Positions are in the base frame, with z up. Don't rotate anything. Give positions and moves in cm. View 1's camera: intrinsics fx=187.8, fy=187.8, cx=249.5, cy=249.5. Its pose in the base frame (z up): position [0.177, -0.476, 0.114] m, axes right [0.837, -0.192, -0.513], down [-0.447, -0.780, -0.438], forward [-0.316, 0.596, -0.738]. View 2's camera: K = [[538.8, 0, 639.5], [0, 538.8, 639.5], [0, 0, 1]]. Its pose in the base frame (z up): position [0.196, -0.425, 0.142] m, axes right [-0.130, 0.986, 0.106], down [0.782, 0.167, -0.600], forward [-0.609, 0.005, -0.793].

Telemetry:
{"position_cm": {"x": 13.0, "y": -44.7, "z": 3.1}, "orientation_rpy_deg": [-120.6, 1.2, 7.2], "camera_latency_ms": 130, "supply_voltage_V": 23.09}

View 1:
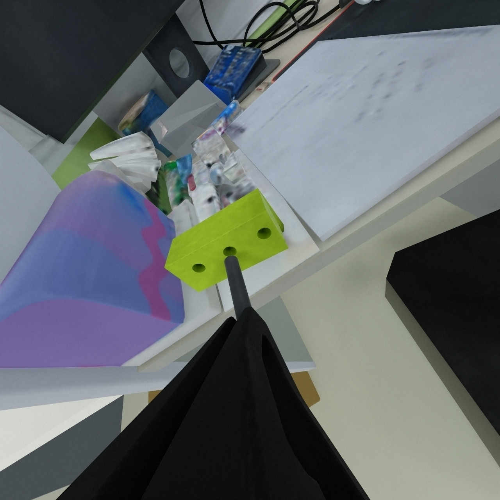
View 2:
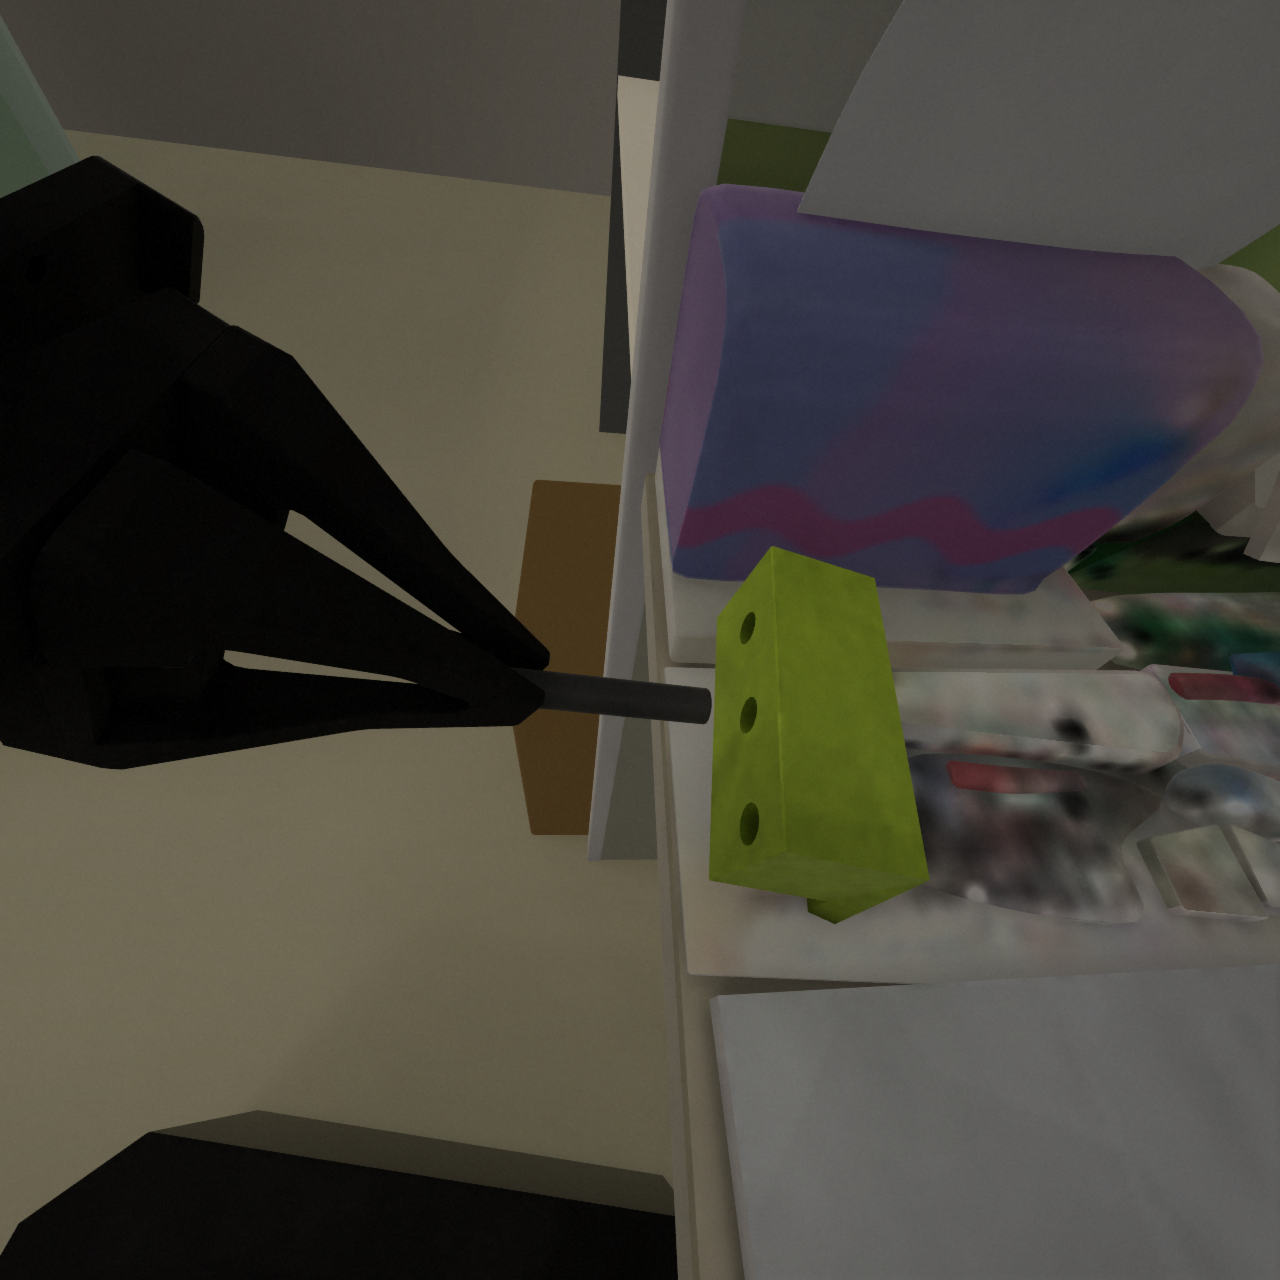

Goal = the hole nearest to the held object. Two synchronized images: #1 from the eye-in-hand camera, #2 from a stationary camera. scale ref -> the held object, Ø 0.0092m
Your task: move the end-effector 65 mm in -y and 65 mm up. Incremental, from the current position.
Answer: {"x": 0.0, "y": -6.5, "z": 6.5}

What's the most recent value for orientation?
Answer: [-120.6, 1.2, 7.2]

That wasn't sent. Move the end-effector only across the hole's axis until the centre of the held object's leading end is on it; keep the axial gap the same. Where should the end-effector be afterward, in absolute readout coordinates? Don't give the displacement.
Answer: {"x": 12.7, "y": -44.8, "z": 2.8}
